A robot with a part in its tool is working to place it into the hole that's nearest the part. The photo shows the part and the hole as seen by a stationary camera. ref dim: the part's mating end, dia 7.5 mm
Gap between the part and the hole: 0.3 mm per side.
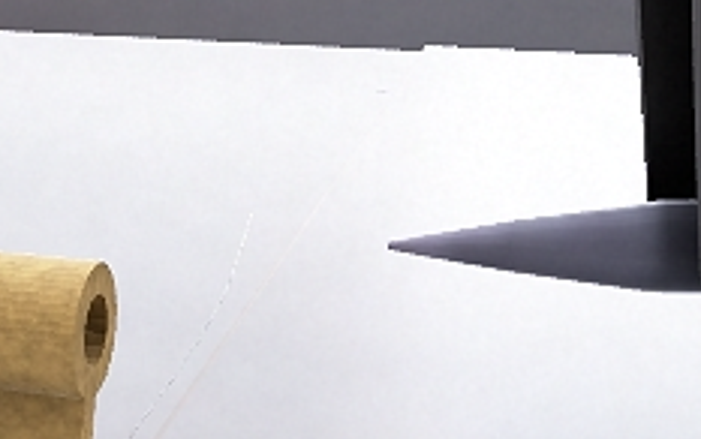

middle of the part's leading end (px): (387, 245)
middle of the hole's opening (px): (96, 330)
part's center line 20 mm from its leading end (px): (596, 247)
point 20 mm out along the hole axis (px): (273, 350)
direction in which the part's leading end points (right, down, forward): [-0.97, -0.03, 0.25]
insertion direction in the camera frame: [-0.96, -0.12, 0.27]
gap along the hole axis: 31.1 mm
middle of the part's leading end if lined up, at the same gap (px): (377, 361)
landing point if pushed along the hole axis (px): (95, 220)

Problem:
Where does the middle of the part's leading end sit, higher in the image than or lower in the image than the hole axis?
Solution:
higher

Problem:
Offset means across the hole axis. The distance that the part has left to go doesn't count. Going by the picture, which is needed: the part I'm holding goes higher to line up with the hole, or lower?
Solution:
lower

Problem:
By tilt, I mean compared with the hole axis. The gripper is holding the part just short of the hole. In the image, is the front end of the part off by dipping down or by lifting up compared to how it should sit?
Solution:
down

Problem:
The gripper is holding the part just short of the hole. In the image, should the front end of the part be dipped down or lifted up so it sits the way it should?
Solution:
up

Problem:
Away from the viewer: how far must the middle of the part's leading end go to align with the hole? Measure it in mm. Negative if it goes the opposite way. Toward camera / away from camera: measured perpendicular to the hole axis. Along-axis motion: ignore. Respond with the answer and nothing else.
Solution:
+4.2

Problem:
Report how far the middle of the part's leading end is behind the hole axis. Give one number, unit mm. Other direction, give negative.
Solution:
-4.2

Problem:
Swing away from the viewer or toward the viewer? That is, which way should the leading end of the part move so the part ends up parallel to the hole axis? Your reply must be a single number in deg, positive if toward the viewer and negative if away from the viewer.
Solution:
-2
